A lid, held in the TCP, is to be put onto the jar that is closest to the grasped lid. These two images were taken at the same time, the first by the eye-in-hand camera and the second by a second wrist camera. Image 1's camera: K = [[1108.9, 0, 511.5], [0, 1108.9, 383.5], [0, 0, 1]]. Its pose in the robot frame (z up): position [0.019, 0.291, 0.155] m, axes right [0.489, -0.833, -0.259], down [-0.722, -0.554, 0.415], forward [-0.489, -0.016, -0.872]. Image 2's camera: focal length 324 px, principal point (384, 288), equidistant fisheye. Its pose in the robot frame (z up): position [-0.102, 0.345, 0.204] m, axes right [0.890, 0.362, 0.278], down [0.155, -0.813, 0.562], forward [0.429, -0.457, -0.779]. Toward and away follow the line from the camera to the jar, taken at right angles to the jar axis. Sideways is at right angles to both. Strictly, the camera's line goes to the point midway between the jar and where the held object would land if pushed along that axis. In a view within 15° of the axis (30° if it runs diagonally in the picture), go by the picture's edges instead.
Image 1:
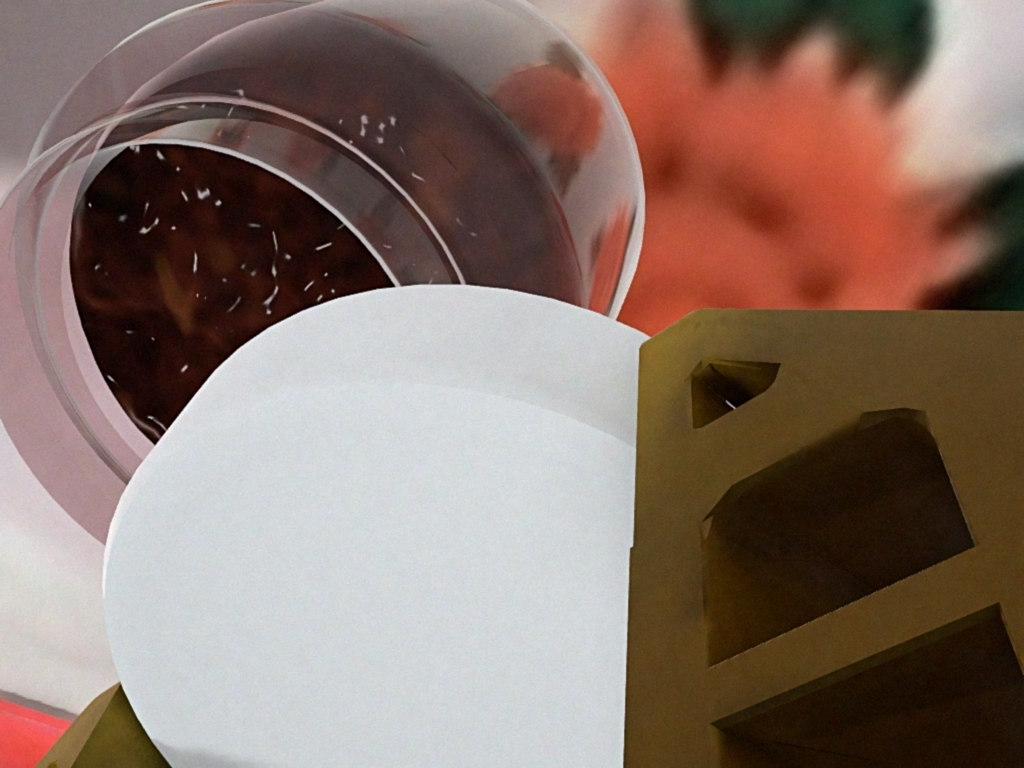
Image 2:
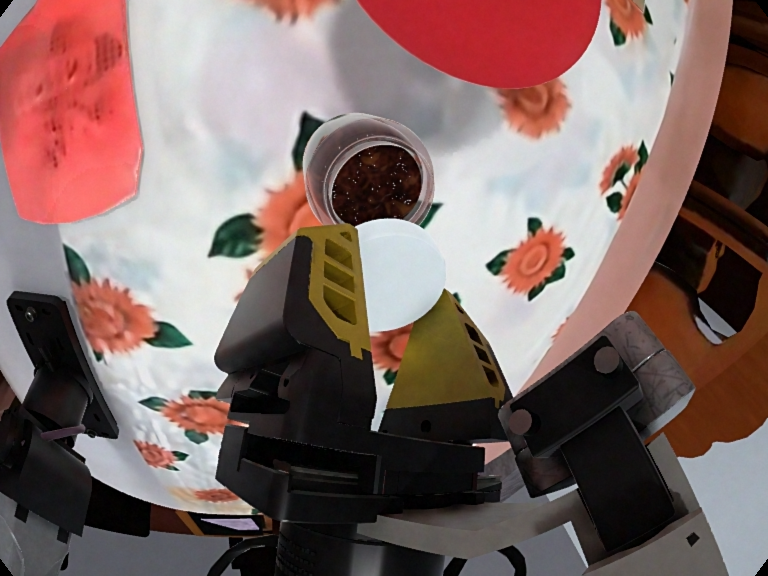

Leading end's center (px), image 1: (482, 597)
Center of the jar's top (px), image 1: (200, 389)
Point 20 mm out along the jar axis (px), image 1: (74, 493)
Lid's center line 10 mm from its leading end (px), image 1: (453, 685)
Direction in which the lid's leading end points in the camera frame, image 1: [0.19, -0.50, 0.85]
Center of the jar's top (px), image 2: (383, 195)
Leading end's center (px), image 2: (382, 273)
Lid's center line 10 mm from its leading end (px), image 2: (386, 286)
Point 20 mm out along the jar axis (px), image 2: (397, 211)
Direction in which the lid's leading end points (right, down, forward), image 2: [-0.20, -0.63, 0.75]
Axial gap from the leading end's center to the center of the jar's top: 12.9 mm
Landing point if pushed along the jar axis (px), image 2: (375, 259)
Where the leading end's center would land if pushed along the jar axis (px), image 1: (522, 516)
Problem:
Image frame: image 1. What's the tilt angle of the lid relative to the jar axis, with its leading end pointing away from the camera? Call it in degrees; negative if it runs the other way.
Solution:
-2
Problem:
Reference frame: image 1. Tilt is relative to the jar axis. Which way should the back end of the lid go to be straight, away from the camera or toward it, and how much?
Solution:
Toward the camera, 2 degrees.
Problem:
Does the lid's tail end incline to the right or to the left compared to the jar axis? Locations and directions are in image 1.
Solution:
Right
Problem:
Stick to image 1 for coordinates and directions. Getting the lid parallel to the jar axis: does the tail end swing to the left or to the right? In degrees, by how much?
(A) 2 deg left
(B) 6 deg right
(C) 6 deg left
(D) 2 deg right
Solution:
C
